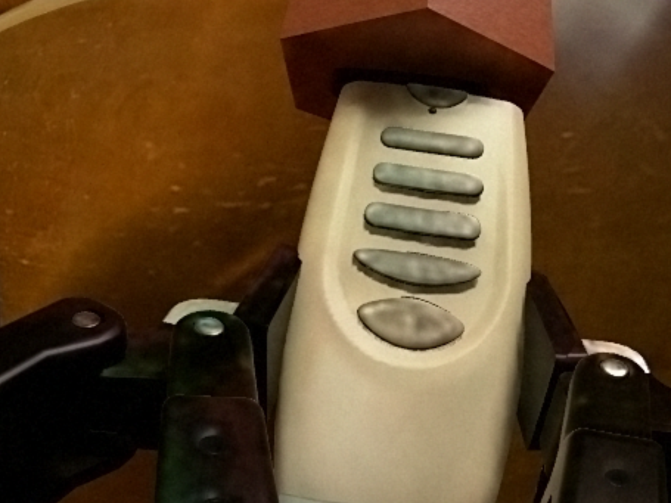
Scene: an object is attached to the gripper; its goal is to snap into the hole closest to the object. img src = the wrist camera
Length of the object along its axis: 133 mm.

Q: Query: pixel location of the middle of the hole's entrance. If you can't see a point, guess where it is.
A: (411, 93)
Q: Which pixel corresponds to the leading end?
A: (430, 110)
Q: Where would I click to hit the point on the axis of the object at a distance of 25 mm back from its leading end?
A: (422, 189)
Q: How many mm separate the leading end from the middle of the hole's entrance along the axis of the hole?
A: 10 mm
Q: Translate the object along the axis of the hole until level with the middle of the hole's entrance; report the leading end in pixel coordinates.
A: (433, 76)
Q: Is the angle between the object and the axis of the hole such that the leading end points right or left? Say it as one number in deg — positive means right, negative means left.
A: +1
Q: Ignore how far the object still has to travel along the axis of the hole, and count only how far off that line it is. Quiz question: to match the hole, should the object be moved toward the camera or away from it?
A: Away from it
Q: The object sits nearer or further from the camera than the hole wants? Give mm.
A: Nearer, 11 mm.
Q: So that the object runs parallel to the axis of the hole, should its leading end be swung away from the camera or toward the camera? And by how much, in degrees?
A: 15° toward
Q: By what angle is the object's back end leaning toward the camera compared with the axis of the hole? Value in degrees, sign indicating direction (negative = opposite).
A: +15
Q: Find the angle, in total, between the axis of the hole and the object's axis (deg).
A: 15
